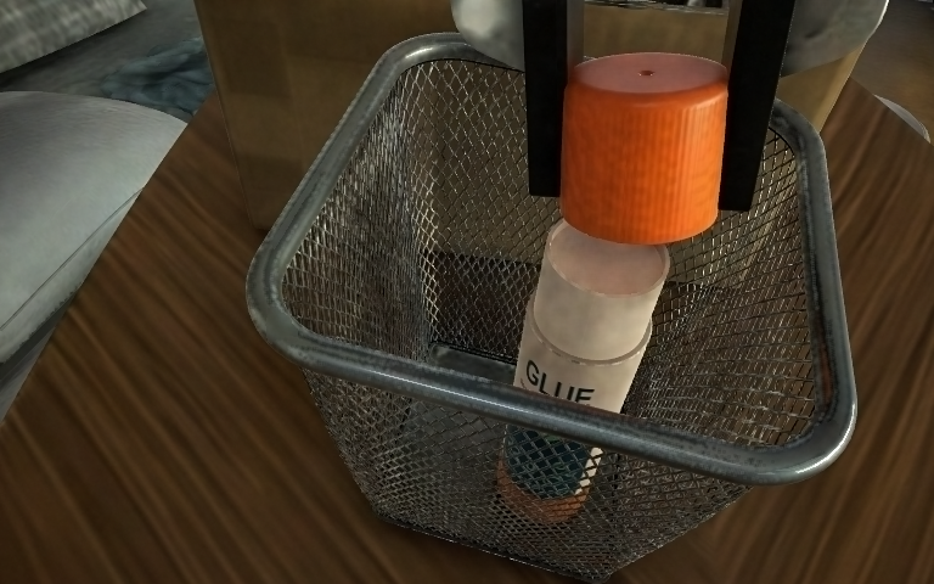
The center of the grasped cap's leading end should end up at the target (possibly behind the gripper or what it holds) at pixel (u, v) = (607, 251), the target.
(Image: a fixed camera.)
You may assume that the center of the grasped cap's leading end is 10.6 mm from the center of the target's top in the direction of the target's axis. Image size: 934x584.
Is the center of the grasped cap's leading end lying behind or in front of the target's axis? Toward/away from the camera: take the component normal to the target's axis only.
behind
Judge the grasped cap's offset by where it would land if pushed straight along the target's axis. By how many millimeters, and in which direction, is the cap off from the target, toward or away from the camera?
1.7 mm away from the camera
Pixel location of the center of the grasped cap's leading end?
[636, 208]
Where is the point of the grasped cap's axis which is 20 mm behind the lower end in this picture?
[644, 99]
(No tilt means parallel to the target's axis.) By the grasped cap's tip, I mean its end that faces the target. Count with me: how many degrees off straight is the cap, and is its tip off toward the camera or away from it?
13 degrees, toward the camera.
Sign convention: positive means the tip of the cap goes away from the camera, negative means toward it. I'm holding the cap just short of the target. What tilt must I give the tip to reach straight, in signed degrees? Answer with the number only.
13
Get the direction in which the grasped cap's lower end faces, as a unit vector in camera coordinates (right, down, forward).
[0.07, 0.84, 0.54]
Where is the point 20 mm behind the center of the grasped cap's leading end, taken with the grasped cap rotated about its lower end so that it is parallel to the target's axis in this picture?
[665, 114]
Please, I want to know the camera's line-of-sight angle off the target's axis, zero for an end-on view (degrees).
46°
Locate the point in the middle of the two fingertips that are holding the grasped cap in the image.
[638, 176]
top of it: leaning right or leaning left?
left
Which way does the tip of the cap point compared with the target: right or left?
Right
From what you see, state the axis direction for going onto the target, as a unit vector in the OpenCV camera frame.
[-0.04, 0.65, 0.75]
